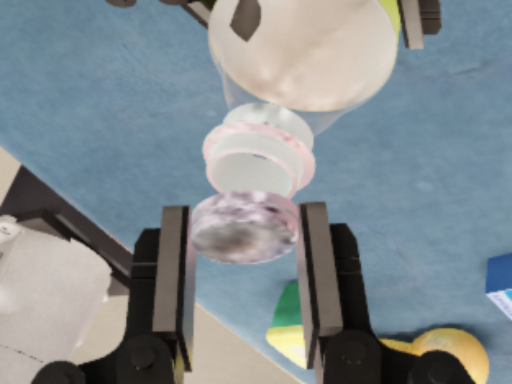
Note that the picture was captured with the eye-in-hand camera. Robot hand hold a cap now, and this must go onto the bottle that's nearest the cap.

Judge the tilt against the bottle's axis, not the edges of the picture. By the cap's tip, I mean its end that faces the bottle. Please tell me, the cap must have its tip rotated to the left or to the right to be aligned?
To the right.
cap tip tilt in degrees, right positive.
-15
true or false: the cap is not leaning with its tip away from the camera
true
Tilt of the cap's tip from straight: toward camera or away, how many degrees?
Toward, 3°
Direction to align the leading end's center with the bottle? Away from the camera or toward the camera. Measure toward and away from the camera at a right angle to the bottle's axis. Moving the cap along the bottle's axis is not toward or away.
toward
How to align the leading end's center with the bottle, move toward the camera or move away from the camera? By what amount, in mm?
toward, 3.8 mm
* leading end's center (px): (245, 216)
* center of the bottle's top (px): (251, 180)
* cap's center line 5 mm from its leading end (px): (245, 233)
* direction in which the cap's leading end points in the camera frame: [-0.03, -0.89, 0.45]
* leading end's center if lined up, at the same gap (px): (243, 207)
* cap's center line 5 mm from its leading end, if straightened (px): (241, 232)
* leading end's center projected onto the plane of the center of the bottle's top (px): (252, 189)
